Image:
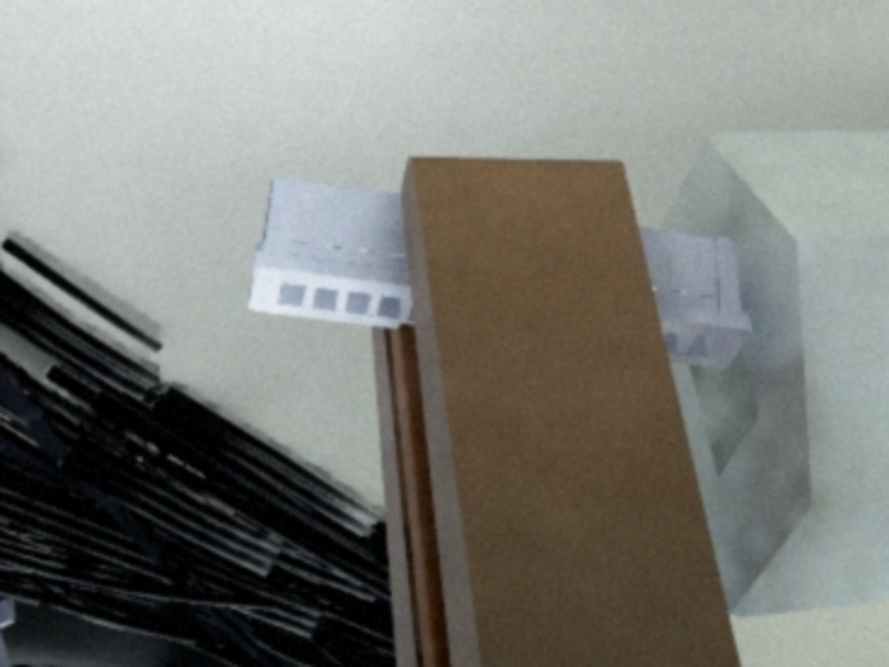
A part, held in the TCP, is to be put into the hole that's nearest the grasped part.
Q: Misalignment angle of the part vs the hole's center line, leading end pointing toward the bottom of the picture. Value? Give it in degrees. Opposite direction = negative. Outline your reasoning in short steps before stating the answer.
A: Leading end at (738, 302)
30 mm back along its center line: (276, 241)
If it were straight, that would be at (277, 322)
The difference has a component of 83.8 px toward the top of the picture
At about 16.39 px/mm, that's 83.8 / 16.39 = 5.1 mm
Its rear end leans asin(5.1 / 30) = 10° that way, so its leading end points toward the bottom of the picture
Answer: 10
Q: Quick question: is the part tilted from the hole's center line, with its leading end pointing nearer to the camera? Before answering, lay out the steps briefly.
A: If it were straight, the part would be seen about 67° from end-on
It's seen about 75° from end-on
Its rear end leans 75 - 67 = 8° further from the camera, so its leading end points nearer to the camera
Answer: Yes
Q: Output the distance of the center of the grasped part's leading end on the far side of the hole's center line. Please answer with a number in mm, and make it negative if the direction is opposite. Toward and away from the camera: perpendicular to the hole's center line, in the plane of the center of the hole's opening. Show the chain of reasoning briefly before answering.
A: Leading end at (738, 302), hole at (717, 372)
Gap along the axis ≈ 0.5 mm
Pushed straight in, it lands at (744, 301)
Its miss has a component of 30.6 px nearer to the camera
Scale that way ≈ 5.77 px/mm
Offset = 30.6 / 5.77 = 5.3 mm
Answer: -5.3
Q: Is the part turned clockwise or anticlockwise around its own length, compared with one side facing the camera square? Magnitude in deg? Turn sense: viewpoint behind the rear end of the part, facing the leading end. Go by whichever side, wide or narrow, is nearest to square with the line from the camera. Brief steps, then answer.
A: Across its leading end, its midline runs from (735, 255) to (741, 350)
Square to the camera, that would run from (745, 244) to (730, 359)
So it's rolled about 36° anticlockwise
Answer: 36 deg anticlockwise
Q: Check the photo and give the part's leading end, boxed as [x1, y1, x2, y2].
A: [725, 234, 751, 370]
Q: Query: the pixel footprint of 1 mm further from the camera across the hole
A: 5.6
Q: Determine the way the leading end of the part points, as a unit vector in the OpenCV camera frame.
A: [0.97, 0.14, 0.21]
